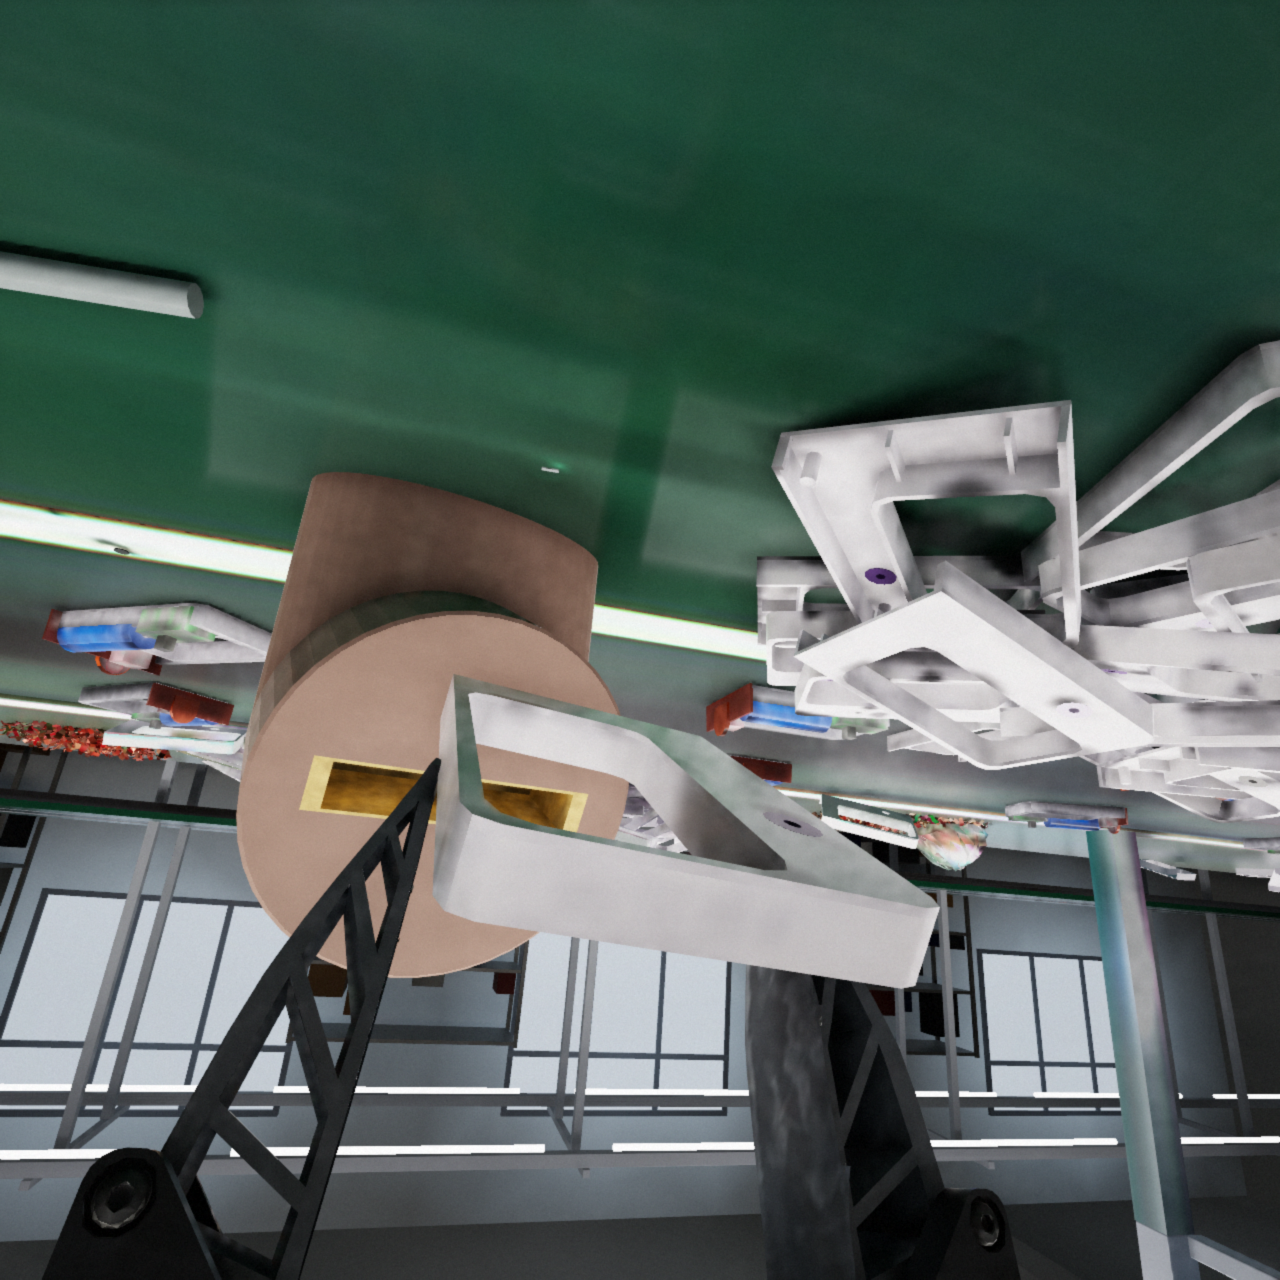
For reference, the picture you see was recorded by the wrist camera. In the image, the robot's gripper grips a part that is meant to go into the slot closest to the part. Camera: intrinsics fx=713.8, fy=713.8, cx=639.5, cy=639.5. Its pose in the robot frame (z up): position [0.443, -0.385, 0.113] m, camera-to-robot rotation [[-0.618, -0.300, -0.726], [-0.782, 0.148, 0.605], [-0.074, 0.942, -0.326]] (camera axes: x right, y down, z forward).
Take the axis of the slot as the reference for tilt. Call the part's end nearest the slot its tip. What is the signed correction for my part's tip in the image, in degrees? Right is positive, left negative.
-11°

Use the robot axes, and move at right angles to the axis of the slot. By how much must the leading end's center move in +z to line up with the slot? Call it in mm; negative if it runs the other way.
28

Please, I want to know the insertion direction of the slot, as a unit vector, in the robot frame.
[-0.30, 0.85, -0.43]

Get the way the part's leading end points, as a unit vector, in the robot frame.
[-0.50, 0.77, -0.40]

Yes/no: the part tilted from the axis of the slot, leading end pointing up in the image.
no

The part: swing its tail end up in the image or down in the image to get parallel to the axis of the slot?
down

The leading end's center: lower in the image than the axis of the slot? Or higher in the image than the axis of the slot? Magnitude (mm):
24 mm higher

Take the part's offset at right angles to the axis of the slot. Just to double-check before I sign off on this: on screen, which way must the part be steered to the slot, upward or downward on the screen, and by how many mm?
Downward, 24 mm
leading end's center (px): (577, 727)
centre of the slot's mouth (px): (457, 801)
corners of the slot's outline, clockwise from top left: (333, 761), (573, 794), (561, 834), (320, 808)
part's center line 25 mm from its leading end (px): (597, 754)
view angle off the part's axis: 17°
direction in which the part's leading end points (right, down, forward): [-0.26, -0.11, 0.96]
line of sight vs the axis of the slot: 27°
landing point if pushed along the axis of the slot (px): (546, 702)
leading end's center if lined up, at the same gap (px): (478, 838)
